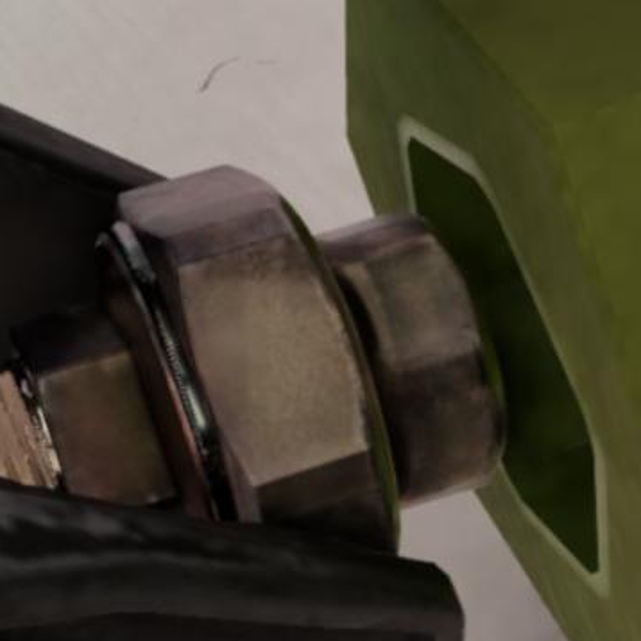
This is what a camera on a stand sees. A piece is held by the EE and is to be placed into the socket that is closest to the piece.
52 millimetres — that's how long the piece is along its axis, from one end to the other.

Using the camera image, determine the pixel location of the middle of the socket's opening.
(500, 354)
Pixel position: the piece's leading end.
(452, 341)
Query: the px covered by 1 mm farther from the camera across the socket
2.2
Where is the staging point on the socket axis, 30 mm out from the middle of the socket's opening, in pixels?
(205, 472)
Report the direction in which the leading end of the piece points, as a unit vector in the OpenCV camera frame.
[0.91, -0.29, 0.30]
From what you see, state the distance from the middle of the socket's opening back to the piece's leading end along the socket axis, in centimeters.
0.44 cm
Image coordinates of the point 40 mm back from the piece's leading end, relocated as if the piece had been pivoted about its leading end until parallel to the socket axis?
(42, 504)
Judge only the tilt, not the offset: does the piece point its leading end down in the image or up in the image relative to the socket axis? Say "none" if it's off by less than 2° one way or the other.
Down
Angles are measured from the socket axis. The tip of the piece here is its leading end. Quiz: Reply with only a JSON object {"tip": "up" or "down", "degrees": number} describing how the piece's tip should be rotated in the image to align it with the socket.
{"tip": "up", "degrees": 4}
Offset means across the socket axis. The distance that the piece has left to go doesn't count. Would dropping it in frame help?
Yes
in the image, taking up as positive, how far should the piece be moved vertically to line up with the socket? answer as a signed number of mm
-2.8 mm
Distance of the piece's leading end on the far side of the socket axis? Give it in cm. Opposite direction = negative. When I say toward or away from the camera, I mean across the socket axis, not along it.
-0.29
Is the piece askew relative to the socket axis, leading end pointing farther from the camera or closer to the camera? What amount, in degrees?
Farther, 5°
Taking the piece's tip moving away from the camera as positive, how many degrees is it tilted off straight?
5°
